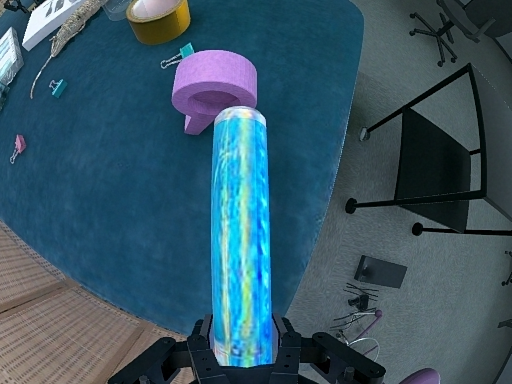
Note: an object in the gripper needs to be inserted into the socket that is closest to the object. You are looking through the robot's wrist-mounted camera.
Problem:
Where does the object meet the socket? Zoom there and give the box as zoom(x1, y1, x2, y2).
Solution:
zoom(70, 20, 340, 290)
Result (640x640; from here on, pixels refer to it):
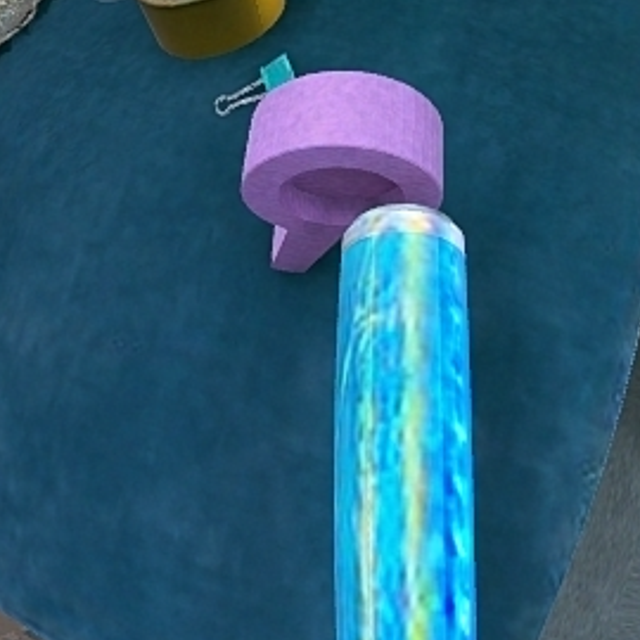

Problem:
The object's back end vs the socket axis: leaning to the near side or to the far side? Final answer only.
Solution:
near side

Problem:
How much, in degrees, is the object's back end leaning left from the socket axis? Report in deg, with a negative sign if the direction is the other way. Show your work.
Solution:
Leading end at [403, 232]
50 mm back along its center line: [402, 355]
If it were straight, that would be at [401, 360]
The difference has a component of 0.1 px right
At about 2.82 px/mm, that's 0.1 / 2.82 = 0.0 mm
Its back end leans asin(0.0 / 50) = 0° that way
=> 0
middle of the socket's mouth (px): [341, 199]
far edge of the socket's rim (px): [343, 225]
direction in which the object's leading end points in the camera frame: [-0.02, -0.97, 0.22]
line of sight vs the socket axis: 63 degrees
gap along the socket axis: 14.7 mm
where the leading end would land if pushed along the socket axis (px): [404, 199]
